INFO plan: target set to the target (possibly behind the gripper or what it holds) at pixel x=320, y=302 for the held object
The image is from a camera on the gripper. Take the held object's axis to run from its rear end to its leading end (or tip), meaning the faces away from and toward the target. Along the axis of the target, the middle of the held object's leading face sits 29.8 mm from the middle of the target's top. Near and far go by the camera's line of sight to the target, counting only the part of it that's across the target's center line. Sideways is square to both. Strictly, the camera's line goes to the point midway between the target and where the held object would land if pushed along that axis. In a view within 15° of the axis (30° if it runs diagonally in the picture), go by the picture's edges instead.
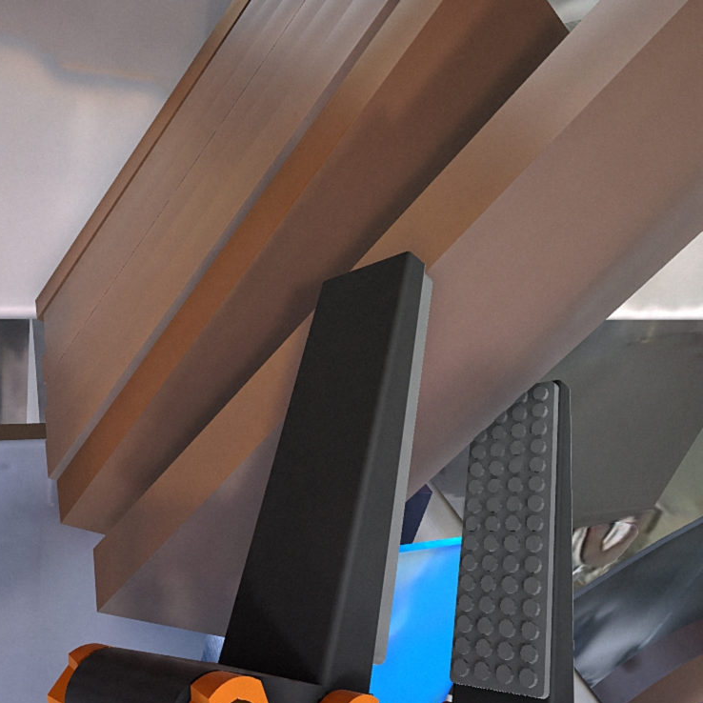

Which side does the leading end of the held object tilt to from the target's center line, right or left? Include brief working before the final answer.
Leading end at (407, 330)
10 mm back along its center line: (426, 356)
If it were straight, that would be at (429, 353)
The difference has a component of 5.0 px left
At about 4.75 px/mm, that's 5.0 / 4.75 = 1.1 mm
Its rear end leans asin(1.1 / 10) = 6° that way, so its leading end points right
Final answer: right

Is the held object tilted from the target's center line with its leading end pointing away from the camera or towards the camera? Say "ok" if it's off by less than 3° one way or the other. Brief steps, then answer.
If it were straight, the held object would be seen about 42° from end-on
It's seen about 43° from end-on
Its rear end leans 43 - 42 = 1° away from the camera, so its leading end points towards the camera
Final answer: ok

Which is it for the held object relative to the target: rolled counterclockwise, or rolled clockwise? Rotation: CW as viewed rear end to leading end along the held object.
clockwise

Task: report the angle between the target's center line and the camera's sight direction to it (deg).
35°

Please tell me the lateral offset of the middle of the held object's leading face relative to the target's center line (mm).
10.9 mm
